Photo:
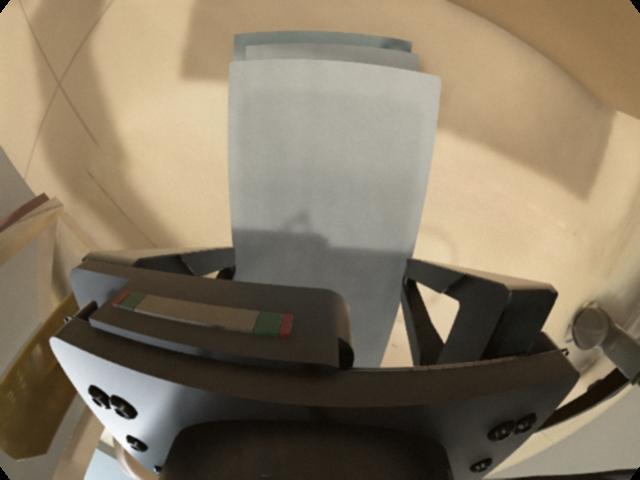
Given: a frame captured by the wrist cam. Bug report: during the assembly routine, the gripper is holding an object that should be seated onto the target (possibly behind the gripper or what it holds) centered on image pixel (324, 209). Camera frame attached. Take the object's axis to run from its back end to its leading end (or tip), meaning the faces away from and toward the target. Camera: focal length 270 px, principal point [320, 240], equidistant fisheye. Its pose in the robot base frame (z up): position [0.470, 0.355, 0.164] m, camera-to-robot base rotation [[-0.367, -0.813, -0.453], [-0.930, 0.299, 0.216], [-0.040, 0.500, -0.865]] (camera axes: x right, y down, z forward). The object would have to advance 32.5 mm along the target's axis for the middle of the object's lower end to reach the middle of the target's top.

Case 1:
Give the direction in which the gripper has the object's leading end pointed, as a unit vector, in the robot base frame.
[-0.08, 0.02, -1.00]
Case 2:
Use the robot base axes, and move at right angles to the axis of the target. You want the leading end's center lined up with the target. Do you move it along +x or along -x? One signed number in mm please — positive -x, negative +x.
-12.9
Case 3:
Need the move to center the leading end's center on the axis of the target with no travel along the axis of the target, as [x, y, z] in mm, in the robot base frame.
[12.9, -6.1, 0.0]
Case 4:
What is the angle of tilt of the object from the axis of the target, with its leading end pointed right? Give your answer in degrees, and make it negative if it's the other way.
0.8
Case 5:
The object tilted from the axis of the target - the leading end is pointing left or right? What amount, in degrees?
right, 0.8°
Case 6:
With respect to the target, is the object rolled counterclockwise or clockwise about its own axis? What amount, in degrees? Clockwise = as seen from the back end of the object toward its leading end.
clockwise, 1.2°
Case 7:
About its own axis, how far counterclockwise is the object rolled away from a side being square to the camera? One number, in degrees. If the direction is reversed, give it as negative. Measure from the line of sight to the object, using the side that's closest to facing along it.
0.9
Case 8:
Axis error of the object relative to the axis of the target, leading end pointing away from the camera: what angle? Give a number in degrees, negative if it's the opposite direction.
4.5
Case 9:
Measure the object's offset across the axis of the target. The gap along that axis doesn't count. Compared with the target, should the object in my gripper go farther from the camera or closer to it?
It should go closer to the camera.
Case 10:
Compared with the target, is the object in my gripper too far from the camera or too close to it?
It's too far from the camera.
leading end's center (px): [320, 265]
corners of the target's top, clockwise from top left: [244, 45], [420, 53], [376, 322], [261, 316]
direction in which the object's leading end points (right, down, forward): [0.05, -0.43, 0.90]
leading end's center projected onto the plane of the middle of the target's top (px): [322, 232]
